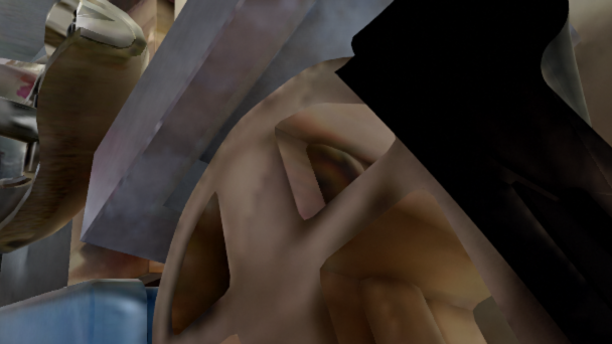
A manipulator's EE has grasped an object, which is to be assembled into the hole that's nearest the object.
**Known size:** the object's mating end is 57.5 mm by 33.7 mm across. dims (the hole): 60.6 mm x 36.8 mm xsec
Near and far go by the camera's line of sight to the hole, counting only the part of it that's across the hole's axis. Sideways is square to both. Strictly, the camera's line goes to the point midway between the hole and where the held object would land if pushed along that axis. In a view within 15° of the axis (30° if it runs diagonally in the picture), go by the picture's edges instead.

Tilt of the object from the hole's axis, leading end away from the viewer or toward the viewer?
toward
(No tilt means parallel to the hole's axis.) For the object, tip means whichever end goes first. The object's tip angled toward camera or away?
toward
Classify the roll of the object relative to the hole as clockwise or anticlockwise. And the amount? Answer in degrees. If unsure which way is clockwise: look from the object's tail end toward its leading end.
clockwise, 1°
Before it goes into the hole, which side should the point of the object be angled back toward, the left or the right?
It should be angled back toward the left.
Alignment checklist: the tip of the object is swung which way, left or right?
right
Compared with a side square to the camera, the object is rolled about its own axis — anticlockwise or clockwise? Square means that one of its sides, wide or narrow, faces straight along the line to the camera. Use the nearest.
anticlockwise
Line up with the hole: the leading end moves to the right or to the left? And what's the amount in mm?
right, 4.6 mm
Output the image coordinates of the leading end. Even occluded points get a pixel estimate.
(308, 159)
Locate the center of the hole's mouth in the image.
(323, 134)
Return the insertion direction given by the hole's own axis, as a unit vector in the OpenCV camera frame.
[-0.23, -0.64, 0.73]
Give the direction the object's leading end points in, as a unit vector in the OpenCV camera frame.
[-0.23, -0.72, 0.65]
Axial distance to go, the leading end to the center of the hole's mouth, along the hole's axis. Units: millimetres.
5.6 mm
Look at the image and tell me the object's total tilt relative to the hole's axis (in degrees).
6°
